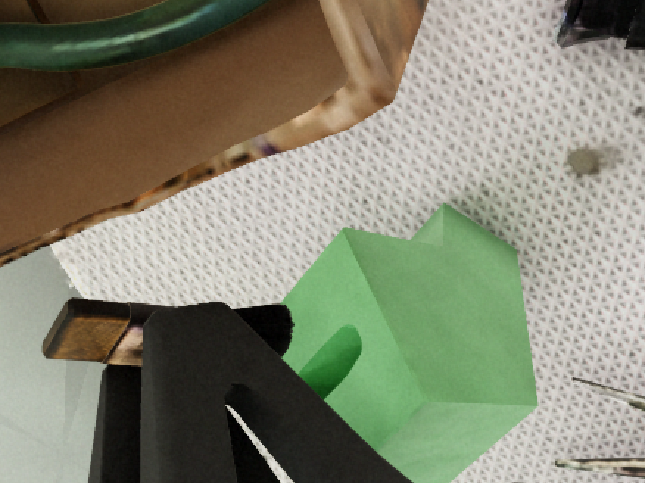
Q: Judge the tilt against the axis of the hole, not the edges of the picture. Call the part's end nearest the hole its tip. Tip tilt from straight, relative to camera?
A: 3.1° toward the camera.
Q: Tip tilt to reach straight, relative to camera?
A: 3.1° away from the camera.
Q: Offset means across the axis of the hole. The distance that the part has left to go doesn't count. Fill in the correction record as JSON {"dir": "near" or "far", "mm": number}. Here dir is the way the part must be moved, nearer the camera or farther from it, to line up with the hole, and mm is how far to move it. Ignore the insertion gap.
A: {"dir": "far", "mm": 7.0}
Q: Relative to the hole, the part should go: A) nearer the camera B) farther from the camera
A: B
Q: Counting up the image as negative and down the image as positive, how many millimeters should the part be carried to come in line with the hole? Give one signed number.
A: +3.4 mm
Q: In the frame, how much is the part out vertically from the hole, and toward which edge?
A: 3.4 mm, toward the top edge
